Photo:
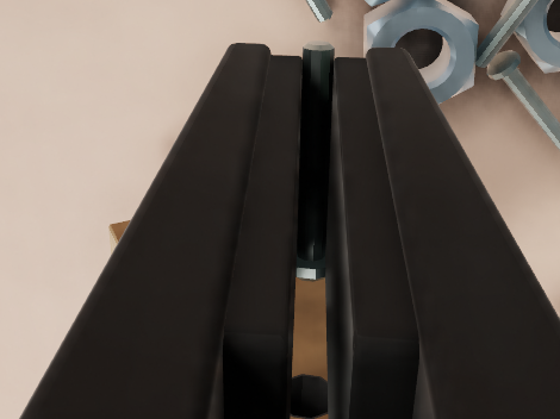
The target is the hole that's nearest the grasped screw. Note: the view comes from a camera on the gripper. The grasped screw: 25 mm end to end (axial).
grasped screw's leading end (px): (310, 275)
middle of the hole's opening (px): (306, 395)
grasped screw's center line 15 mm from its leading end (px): (315, 140)
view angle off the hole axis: 46.8 degrees
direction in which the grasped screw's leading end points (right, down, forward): [-0.03, 0.95, 0.32]
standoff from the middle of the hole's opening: 20.0 mm
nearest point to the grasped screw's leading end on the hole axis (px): (310, 255)

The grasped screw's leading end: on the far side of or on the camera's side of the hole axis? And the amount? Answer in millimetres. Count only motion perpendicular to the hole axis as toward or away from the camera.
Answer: 3.8 mm to the camera's side

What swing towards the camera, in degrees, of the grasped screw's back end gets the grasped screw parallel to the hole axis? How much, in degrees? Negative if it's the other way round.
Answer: 4.6

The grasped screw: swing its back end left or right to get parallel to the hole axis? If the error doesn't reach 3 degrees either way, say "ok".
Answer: ok
